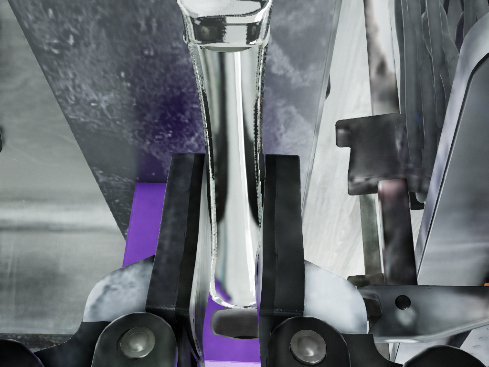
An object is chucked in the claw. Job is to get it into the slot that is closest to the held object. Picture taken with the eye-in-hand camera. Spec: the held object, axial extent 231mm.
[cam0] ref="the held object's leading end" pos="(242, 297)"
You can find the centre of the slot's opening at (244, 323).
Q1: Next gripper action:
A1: It's lined up and straight, so push it straight in.
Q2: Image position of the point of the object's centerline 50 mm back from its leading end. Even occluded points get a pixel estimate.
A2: (238, 222)
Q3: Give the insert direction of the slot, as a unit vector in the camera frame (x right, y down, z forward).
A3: [0.03, 0.49, 0.87]
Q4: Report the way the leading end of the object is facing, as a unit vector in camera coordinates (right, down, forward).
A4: [0.01, 0.52, 0.86]
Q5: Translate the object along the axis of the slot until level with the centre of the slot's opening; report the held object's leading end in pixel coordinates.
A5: (244, 323)
